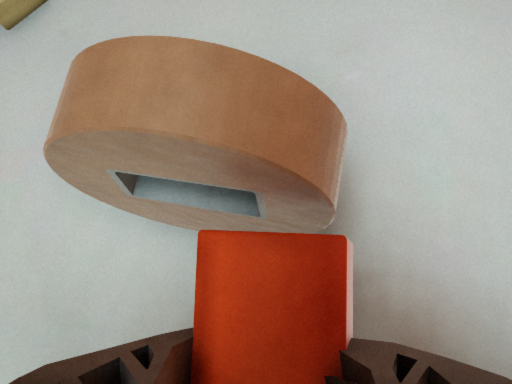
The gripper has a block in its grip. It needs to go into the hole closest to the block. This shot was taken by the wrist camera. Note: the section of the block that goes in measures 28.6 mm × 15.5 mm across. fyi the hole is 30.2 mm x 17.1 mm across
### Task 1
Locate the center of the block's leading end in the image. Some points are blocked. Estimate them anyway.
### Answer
x=277, y=233
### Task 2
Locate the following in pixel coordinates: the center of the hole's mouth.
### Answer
x=189, y=194
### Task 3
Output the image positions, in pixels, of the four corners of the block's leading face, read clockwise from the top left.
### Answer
x=196, y=227, x=346, y=229, x=353, y=238, x=219, y=236
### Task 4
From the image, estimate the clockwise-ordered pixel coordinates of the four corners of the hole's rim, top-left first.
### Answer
x=112, y=170, x=254, y=192, x=260, y=217, x=134, y=197
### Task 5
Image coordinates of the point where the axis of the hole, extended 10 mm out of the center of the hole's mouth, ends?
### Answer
x=179, y=238
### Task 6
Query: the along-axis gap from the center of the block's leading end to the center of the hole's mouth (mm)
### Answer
7.6
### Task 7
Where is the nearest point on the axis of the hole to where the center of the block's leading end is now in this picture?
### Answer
x=182, y=227
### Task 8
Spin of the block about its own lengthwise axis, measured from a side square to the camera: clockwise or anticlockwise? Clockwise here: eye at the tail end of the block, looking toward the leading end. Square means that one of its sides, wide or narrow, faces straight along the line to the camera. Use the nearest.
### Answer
anticlockwise
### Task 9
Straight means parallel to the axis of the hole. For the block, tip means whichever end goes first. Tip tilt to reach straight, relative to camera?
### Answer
8° away from the camera.
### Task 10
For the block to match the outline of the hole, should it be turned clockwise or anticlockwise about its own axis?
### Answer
clockwise
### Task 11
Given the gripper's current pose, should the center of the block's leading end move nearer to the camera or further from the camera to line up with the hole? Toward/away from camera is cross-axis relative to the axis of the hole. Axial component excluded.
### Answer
further
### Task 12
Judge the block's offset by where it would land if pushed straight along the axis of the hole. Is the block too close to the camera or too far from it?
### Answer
Too close
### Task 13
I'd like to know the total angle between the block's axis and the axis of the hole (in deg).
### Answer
12
